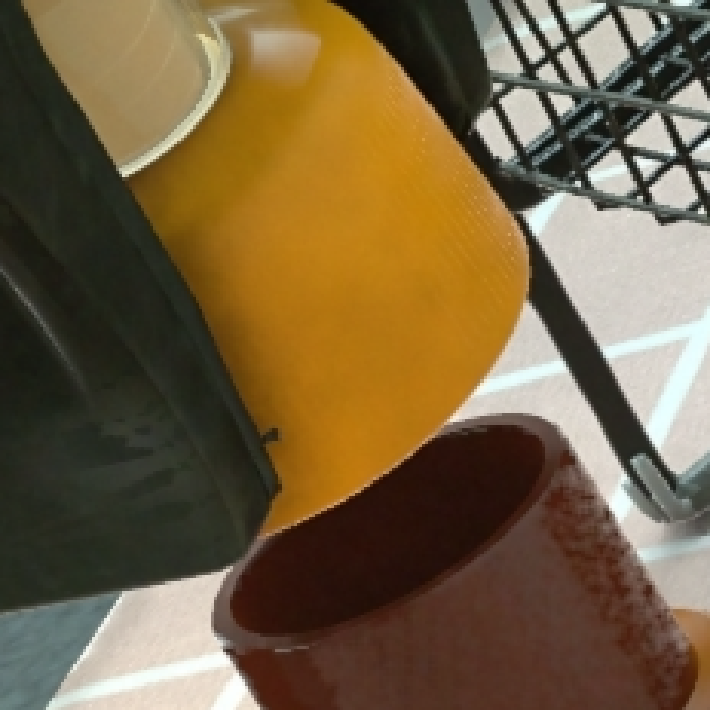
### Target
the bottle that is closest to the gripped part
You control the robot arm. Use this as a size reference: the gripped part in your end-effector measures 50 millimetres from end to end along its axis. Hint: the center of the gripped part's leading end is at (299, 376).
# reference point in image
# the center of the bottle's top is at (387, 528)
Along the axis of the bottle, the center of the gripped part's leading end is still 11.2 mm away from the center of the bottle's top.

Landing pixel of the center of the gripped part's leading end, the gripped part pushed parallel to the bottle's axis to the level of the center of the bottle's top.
(386, 525)
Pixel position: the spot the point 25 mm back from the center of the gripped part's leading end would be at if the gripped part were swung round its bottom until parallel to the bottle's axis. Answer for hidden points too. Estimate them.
(102, 35)
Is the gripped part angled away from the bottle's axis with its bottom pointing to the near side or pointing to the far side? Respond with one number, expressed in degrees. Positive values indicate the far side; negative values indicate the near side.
9
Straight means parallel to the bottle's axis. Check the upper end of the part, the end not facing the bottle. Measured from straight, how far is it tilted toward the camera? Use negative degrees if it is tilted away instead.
9°
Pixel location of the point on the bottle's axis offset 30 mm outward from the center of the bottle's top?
(153, 124)
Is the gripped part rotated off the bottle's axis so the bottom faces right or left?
Right
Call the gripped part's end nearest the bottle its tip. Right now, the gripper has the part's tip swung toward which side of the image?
Right
